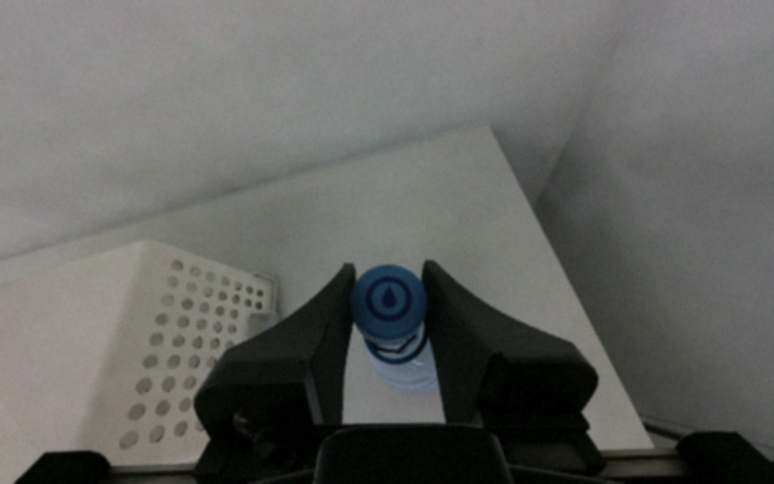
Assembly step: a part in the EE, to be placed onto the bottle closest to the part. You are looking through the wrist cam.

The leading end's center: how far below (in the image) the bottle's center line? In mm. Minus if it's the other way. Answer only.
-6
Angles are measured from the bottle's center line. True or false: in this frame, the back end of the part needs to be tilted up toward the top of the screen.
False
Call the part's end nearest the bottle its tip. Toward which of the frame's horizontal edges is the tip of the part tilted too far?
Toward the bottom edge
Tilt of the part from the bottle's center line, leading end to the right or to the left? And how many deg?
13° left
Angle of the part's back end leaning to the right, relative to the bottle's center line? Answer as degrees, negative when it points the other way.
13
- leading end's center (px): x=388, y=307
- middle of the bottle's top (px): x=389, y=322
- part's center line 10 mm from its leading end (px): x=388, y=300
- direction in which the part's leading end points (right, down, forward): [-0.01, 0.52, 0.85]
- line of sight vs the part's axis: 16°
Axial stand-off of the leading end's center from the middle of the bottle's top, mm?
Hard to tell when looking along the axis: about 0 to 9 mm. A side view would help.
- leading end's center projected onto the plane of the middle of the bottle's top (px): x=390, y=310
